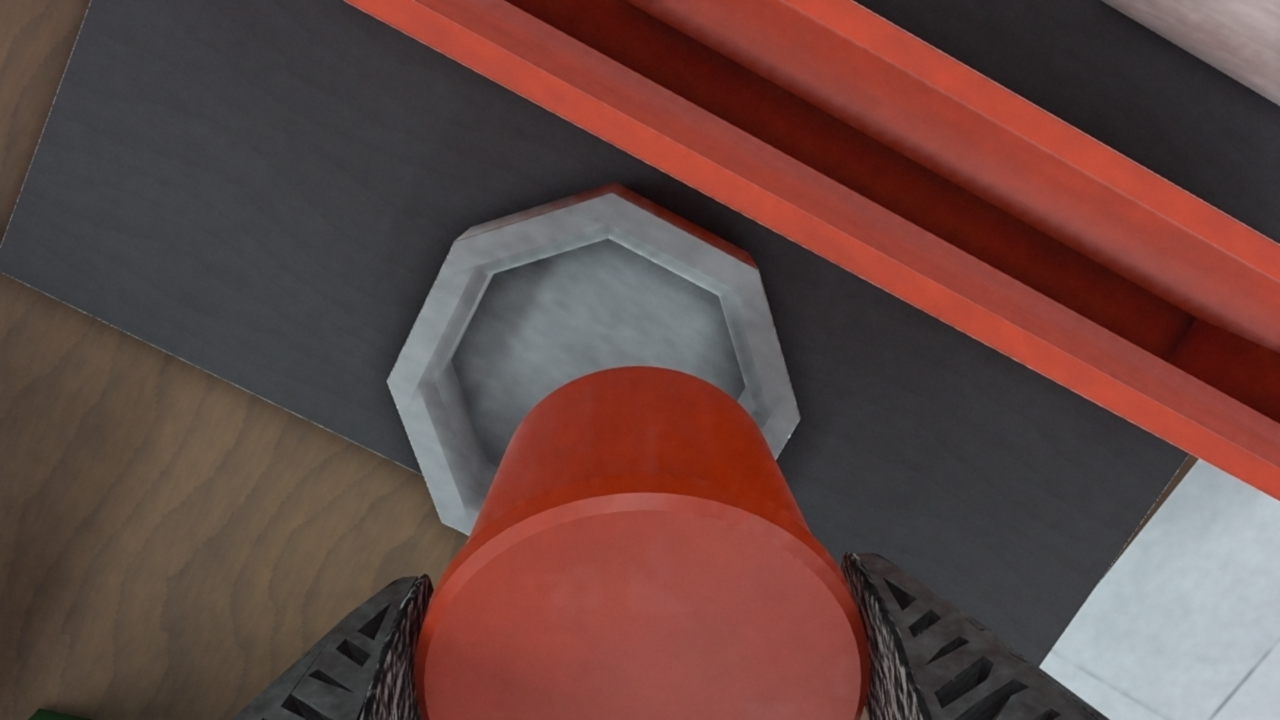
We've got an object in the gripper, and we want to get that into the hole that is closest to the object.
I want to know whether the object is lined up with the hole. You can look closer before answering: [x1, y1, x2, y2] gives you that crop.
[200, 20, 900, 720]
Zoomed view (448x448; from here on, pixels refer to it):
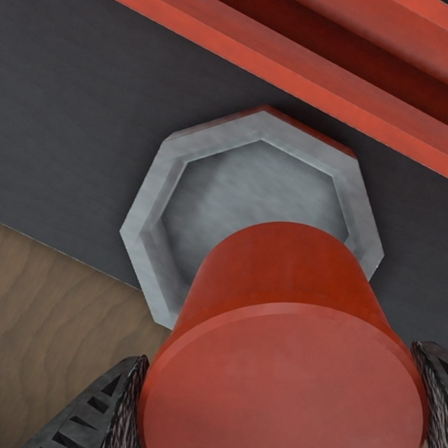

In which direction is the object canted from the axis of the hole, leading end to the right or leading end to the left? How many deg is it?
left, 2°

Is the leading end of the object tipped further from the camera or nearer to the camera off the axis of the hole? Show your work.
If it were straight, the object would be seen about 22° from end-on
It's seen about 32° from end-on
Its rear end leans 32 - 22 = 10° further from the camera, so its leading end points nearer to the camera
Final answer: nearer

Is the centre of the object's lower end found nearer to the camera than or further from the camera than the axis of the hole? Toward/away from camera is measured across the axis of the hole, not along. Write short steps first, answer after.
Leading end at [280, 300], hole at [251, 243]
Gap along the axis ≈ 26.0 mm
Pushed straight in, it lands at [281, 255]
Its miss has a component of 9.7 px further from the camera
Scale that way ≈ 4.33 px/mm
Offset = 9.7 / 4.33 = 2.2 mm
Final answer: further
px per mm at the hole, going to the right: 4.6
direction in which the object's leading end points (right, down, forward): [-0.02, -0.42, 0.91]
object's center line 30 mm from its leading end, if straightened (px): [278, 381]
